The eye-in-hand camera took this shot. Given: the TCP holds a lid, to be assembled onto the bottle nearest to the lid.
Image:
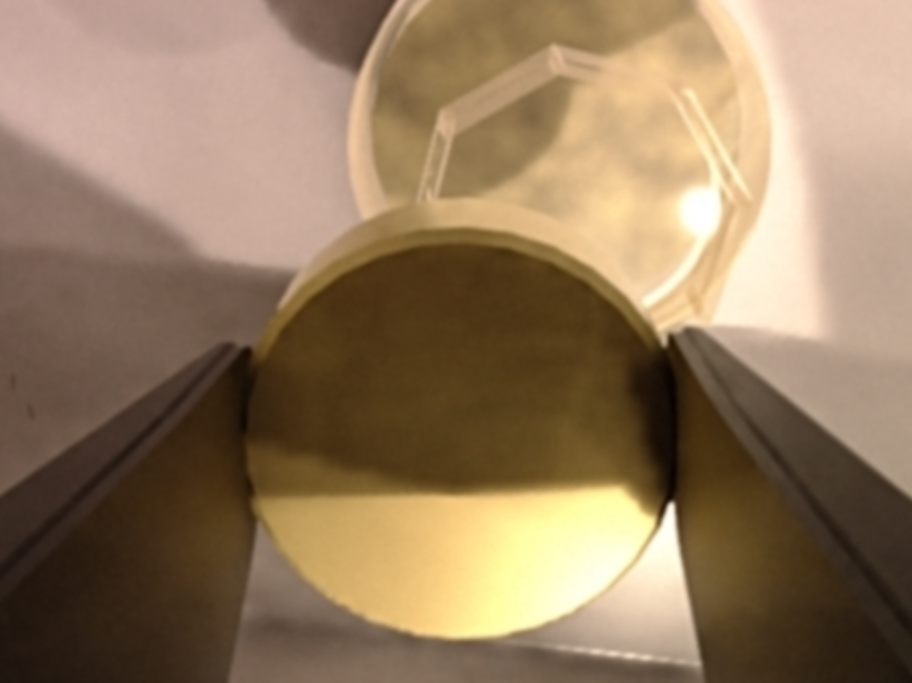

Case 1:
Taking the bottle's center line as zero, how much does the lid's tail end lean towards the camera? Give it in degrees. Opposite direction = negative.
+4.3
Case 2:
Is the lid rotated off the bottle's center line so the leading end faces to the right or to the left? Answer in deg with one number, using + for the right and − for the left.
+0.1
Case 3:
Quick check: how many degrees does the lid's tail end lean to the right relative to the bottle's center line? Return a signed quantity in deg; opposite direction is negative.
-0.1
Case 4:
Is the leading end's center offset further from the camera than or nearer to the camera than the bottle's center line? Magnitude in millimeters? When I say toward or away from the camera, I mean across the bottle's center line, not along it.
Further, 13.6 mm
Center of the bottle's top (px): x=579, y=227
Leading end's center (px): x=462, y=394
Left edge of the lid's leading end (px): x=261, y=410
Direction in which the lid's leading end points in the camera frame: [0.02, -0.21, 0.98]
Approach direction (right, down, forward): [0.01, -0.28, 0.96]
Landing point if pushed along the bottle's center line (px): x=463, y=372
